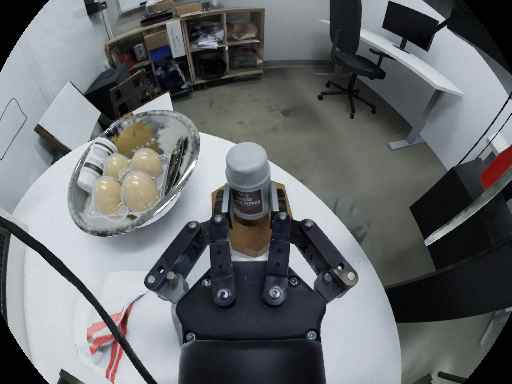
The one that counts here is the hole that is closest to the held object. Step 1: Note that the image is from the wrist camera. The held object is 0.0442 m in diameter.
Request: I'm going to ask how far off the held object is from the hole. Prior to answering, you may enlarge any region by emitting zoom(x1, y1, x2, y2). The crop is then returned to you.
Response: zoom(210, 130, 320, 240)
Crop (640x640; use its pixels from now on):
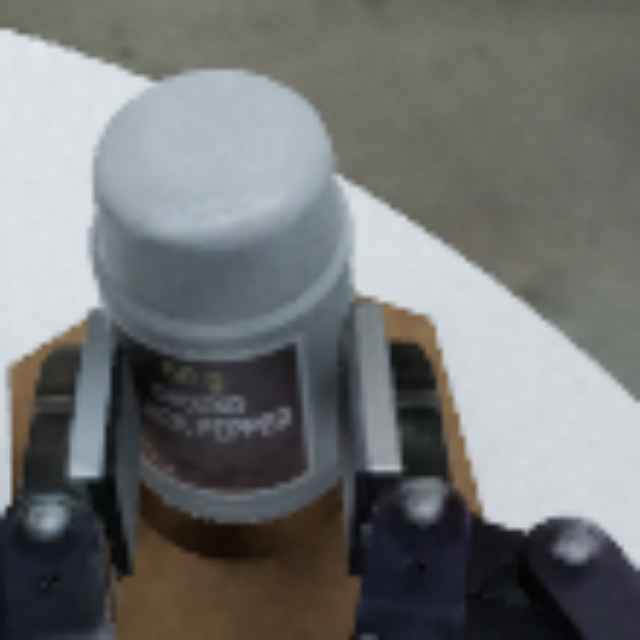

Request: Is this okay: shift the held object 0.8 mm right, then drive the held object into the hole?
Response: Not yet. That move goes the wrong way. Tilt the held object's back end 4° right, pivoting on its bottom. Shift the held object 0.8 mm left. Then slide it straight in.

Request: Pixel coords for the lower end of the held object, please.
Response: (243, 411)

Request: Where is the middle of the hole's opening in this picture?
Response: (238, 450)

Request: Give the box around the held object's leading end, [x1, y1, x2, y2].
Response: [121, 309, 367, 524]

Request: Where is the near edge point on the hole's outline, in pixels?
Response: (239, 562)

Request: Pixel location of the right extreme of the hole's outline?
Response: (358, 450)

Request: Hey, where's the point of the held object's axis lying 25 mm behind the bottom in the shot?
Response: (233, 333)

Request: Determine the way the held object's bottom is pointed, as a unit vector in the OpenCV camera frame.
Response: [0.04, 0.54, 0.84]

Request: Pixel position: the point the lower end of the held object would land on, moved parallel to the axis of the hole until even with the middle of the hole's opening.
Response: (243, 449)
